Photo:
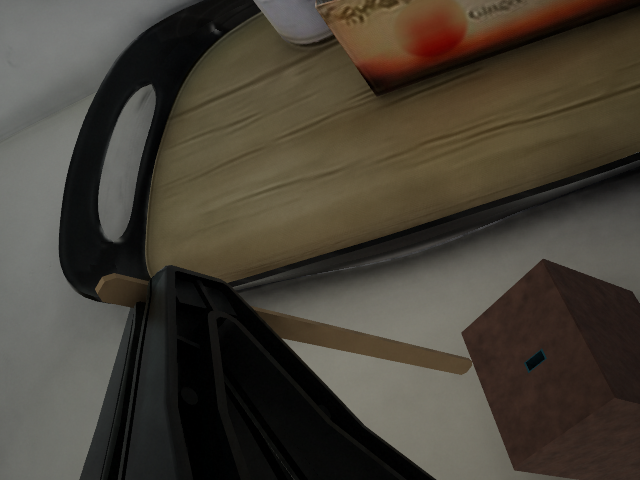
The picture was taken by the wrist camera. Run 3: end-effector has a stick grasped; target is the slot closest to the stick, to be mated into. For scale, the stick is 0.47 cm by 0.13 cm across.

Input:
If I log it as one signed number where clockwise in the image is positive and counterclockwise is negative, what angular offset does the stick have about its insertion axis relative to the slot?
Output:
-18°
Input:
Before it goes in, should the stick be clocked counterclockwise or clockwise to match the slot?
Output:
clockwise
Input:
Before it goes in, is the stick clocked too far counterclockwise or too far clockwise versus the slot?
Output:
counterclockwise
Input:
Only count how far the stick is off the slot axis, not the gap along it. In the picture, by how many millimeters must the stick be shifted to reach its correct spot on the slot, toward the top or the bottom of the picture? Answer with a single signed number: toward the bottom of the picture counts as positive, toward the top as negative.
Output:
-6.2 mm
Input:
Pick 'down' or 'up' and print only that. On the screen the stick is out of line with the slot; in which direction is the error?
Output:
down
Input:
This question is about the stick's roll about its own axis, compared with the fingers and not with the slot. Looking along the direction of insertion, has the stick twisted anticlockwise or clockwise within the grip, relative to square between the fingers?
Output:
anticlockwise
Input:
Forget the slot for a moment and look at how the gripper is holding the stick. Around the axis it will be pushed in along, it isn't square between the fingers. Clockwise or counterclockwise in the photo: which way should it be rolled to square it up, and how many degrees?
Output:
clockwise, 12 degrees
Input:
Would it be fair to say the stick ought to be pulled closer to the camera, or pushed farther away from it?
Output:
pushed
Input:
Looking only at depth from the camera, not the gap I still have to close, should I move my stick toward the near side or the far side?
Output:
Toward the far side.
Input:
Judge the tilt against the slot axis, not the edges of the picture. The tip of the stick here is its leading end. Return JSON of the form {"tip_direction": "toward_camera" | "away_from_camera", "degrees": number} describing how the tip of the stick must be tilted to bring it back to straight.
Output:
{"tip_direction": "toward_camera", "degrees": 16}
